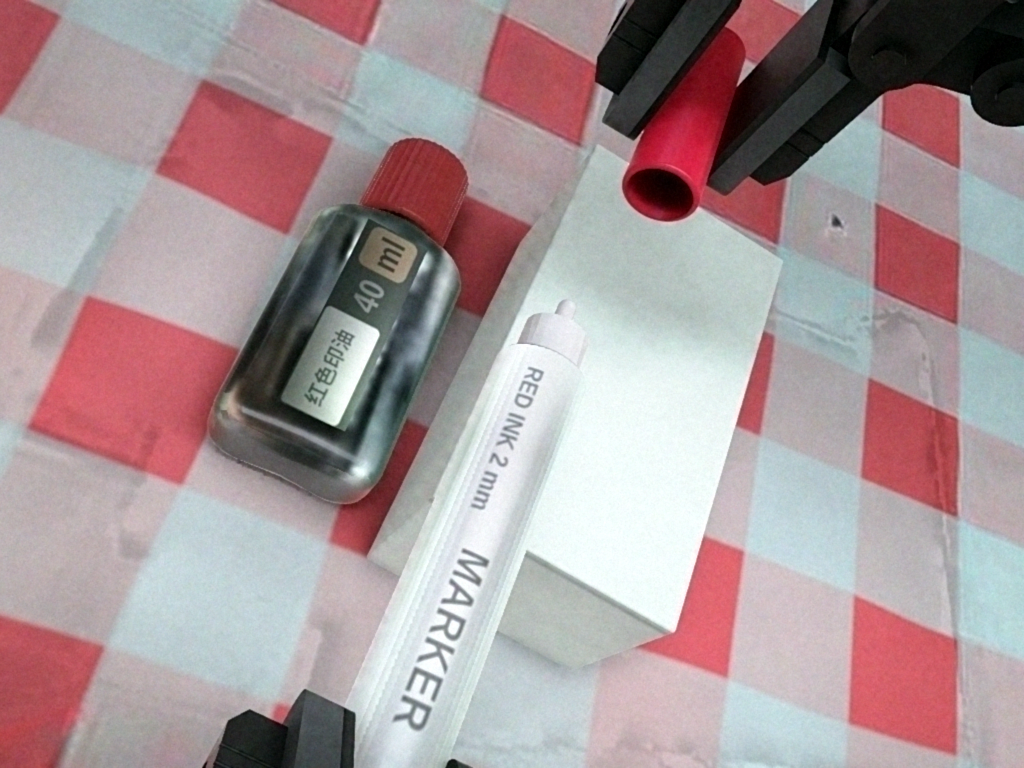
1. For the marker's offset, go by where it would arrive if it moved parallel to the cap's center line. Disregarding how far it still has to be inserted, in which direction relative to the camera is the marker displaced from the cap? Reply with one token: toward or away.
away
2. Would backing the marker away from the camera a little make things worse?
Yes
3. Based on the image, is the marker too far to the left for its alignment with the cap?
Yes
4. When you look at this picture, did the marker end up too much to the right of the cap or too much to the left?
left
